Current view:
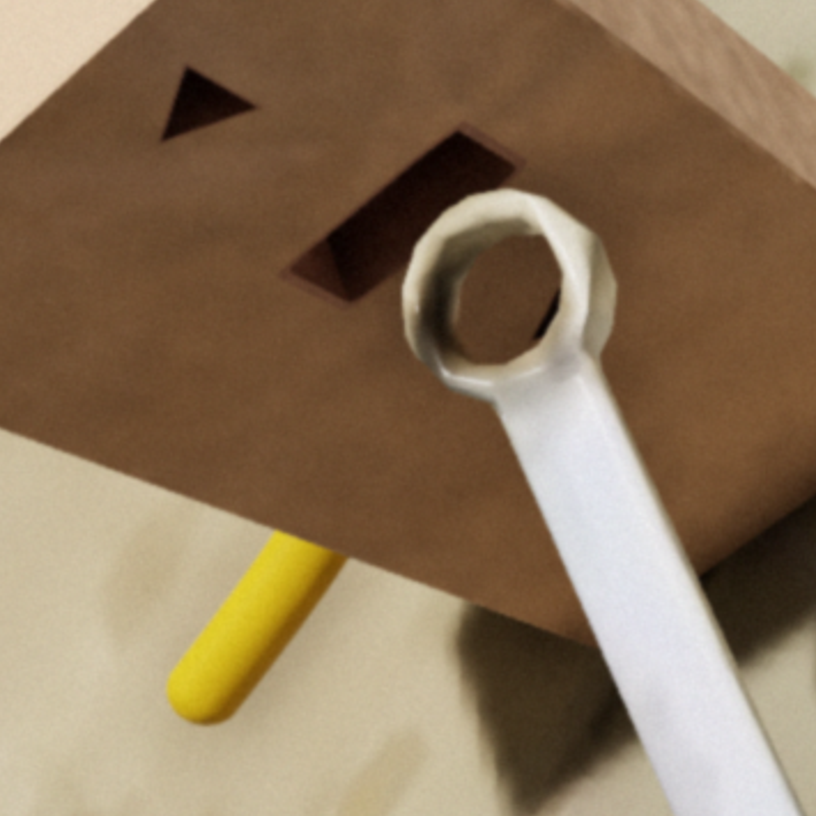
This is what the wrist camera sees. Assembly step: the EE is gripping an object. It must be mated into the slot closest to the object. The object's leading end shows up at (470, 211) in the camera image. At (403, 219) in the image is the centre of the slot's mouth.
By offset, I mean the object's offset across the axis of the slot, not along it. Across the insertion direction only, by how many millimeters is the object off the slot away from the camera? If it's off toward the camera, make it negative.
-2 mm

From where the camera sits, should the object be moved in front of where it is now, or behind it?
behind

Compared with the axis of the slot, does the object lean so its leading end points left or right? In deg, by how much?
1 degree left

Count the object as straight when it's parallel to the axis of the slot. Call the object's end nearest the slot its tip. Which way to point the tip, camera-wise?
Away from the camera.

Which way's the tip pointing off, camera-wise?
Toward the camera.

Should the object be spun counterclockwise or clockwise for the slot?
Counterclockwise

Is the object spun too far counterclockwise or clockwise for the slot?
Clockwise

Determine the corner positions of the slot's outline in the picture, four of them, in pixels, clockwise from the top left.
(285, 270), (456, 127), (520, 168), (353, 305)

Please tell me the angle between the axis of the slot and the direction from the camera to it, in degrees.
51

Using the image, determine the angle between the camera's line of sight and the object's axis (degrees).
67

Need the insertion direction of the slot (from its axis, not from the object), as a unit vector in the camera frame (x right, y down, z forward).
[-0.32, -0.71, 0.63]

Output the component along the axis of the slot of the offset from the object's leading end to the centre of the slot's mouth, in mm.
4

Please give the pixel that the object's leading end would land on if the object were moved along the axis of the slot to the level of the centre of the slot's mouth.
(457, 179)
